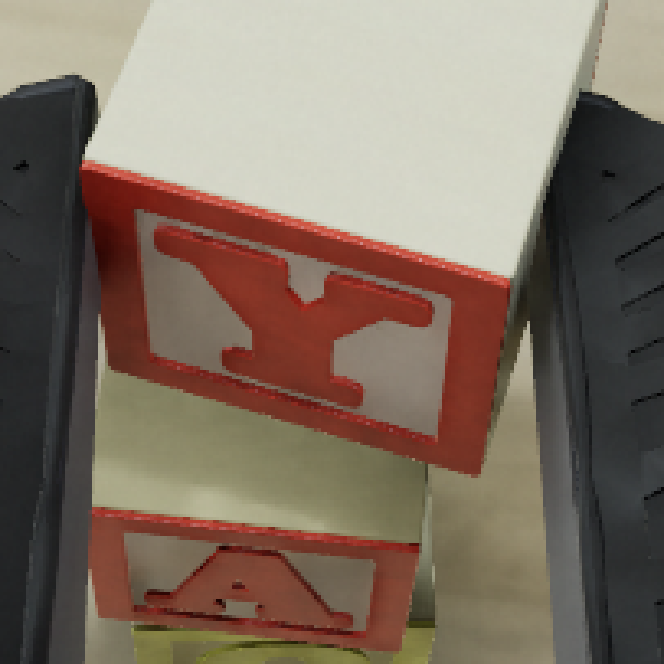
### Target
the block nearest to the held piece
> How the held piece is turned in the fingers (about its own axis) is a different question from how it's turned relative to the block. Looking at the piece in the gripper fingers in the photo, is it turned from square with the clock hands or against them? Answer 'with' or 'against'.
with
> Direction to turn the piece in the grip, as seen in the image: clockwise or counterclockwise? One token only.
counterclockwise
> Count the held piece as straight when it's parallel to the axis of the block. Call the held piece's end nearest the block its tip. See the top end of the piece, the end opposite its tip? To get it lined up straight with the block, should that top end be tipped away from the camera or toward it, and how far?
Toward the camera, 4 degrees.
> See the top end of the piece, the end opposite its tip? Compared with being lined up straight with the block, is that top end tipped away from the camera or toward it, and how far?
Away from the camera, 4 degrees.
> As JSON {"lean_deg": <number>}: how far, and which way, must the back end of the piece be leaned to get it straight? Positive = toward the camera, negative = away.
{"lean_deg": 4}
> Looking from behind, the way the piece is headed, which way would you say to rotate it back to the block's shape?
Counterclockwise.
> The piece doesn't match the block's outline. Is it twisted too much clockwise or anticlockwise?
clockwise
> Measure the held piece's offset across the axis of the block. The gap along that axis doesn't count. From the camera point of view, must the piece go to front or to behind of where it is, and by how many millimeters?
To behind, 1.4 mm
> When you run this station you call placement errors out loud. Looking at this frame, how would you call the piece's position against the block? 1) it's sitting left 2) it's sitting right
2
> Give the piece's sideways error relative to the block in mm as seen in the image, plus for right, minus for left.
+6.1 mm
